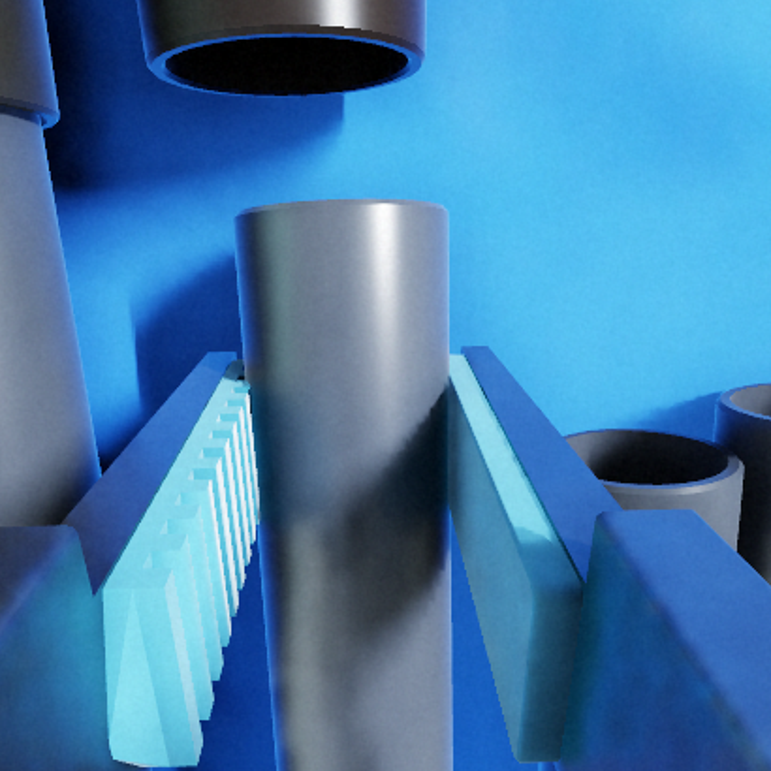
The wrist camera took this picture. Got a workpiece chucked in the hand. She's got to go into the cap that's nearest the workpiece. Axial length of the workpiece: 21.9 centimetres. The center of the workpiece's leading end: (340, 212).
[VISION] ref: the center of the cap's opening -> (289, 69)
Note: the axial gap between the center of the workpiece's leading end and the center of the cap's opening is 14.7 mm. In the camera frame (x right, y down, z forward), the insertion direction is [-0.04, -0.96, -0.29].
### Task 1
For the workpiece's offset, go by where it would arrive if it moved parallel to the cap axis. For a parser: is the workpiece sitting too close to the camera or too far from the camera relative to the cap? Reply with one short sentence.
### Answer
It is too far from the camera.
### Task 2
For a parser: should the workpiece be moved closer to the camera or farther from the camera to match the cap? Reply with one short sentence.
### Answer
It should be moved closer to the camera.
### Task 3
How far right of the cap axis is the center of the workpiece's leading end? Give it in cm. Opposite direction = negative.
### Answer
0.48
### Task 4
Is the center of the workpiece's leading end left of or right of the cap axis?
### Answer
Right
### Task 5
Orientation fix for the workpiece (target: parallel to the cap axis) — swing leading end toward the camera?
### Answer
Yes
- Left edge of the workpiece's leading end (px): (233, 215)
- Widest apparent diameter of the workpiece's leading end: 215 px
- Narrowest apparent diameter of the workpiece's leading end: 24 px
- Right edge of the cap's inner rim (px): (408, 66)
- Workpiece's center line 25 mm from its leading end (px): (350, 420)
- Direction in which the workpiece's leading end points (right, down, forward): [-0.03, -0.97, -0.22]
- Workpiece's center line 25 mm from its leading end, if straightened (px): (351, 417)
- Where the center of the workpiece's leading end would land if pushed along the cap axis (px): (333, 72)
